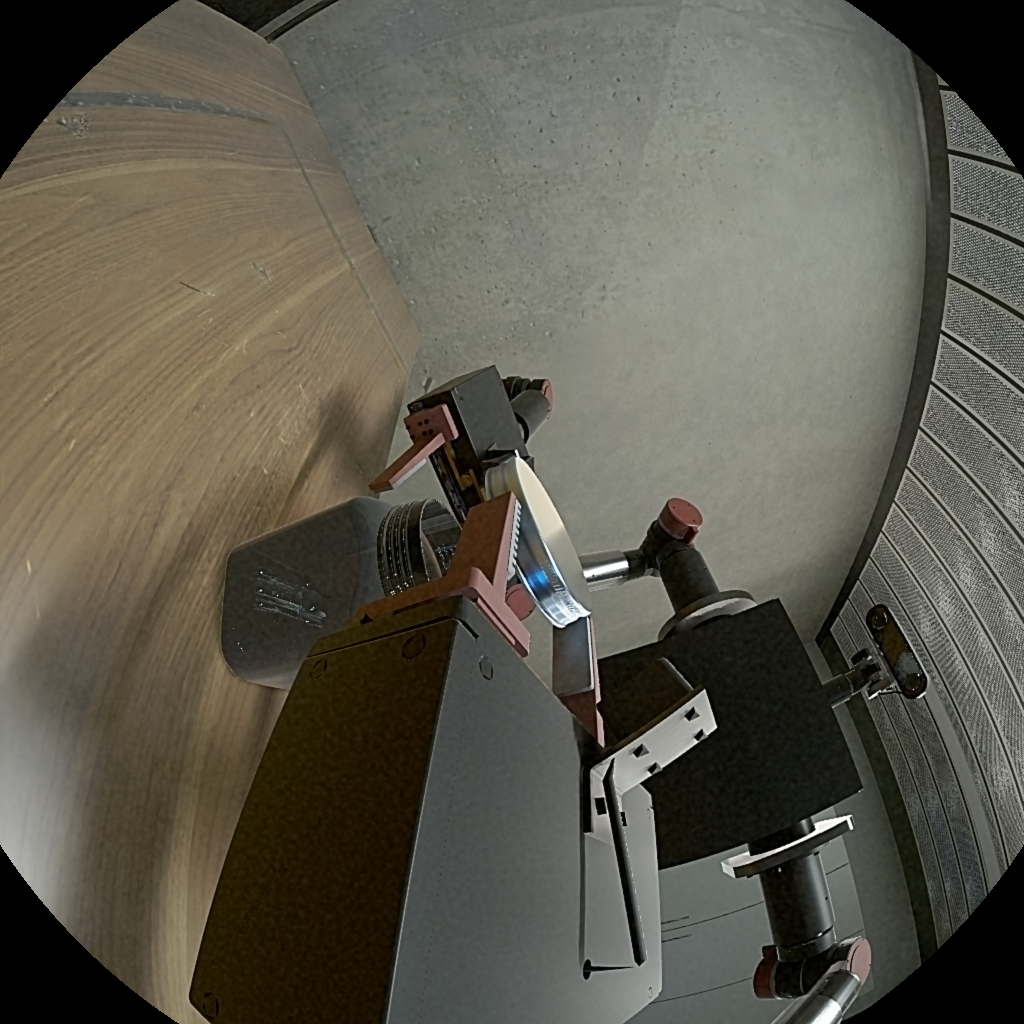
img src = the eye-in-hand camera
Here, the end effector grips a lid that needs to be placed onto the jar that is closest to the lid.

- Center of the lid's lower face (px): (527, 548)
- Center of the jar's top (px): (455, 569)
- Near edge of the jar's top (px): (427, 577)
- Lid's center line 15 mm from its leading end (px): (555, 535)
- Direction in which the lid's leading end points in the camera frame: [-0.88, 0.43, 0.21]
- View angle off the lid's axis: 78 degrees
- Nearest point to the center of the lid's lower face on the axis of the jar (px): (527, 548)
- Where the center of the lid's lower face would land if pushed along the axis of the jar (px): (455, 569)
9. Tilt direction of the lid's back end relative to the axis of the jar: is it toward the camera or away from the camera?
Toward
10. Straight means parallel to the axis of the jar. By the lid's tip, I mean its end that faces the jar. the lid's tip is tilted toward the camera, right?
no
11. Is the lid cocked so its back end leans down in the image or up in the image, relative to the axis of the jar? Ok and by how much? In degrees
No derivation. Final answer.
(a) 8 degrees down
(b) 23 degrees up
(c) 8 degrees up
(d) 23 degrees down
c
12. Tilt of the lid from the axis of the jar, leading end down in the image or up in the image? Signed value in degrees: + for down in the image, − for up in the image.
8
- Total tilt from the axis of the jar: 9 degrees
